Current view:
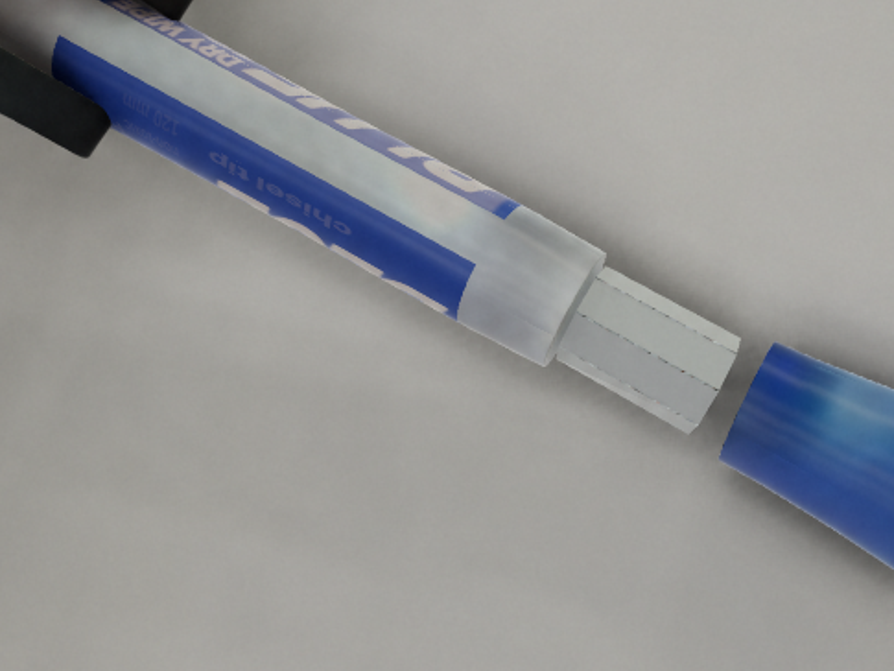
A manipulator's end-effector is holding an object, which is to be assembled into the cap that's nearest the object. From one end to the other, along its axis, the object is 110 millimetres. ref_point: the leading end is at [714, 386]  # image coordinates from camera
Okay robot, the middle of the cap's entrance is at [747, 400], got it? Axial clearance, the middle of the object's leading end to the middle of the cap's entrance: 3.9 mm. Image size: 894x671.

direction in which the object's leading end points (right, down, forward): [0.86, 0.47, -0.20]
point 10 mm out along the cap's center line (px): [671, 362]
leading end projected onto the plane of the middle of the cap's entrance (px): [745, 401]
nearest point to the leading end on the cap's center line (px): [716, 385]

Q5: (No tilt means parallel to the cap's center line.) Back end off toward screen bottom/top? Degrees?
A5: Toward screen top, 2°

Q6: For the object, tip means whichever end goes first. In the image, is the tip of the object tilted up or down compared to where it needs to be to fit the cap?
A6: down

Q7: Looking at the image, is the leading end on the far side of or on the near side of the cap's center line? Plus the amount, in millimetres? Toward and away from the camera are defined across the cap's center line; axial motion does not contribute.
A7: Can't tell exactly from this view: probably between 15.0 mm to the near side and 4.0 mm to the far side. A closer look or another angle would help.

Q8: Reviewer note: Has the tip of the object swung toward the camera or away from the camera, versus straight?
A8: The tip has swung 11° away from the camera.
